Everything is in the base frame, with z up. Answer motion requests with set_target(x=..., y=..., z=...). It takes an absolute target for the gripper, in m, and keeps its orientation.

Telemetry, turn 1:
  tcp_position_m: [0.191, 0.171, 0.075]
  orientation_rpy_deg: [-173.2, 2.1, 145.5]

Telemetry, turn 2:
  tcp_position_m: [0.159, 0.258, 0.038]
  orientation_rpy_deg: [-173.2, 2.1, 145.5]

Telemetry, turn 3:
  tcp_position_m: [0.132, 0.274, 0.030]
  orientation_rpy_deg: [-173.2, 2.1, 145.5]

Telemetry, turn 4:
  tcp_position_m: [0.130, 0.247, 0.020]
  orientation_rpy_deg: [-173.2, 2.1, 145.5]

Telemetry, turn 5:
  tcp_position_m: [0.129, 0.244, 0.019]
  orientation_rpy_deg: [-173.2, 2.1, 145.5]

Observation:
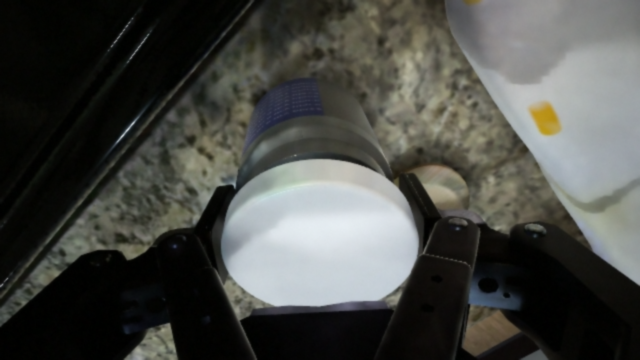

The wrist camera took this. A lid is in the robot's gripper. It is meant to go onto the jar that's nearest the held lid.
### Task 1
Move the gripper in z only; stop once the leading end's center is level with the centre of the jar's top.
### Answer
set_target(x=0.129, y=0.244, z=0.013)
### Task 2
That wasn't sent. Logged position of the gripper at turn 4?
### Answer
[0.130, 0.247, 0.020]
